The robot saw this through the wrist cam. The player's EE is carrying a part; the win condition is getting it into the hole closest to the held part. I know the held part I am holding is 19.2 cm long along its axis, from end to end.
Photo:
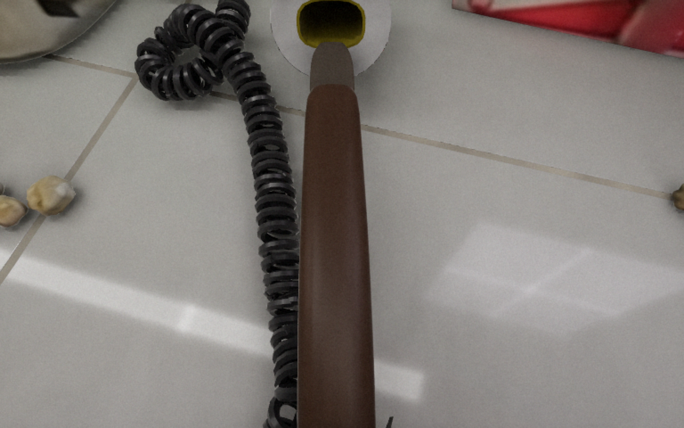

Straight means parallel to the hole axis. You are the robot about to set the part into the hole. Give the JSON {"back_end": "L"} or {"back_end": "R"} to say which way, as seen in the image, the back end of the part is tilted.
{"back_end": "R"}

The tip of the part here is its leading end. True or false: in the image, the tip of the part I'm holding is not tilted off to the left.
False

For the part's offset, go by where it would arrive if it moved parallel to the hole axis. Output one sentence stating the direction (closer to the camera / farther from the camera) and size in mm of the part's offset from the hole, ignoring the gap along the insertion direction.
The part is 4.1 mm farther from the camera.

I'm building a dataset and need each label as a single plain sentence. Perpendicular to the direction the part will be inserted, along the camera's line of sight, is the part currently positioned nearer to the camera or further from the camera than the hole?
It is positioned further from the camera.

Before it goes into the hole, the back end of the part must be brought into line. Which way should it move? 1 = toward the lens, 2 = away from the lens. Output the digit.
1

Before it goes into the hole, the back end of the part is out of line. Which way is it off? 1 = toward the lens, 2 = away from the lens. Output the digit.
2
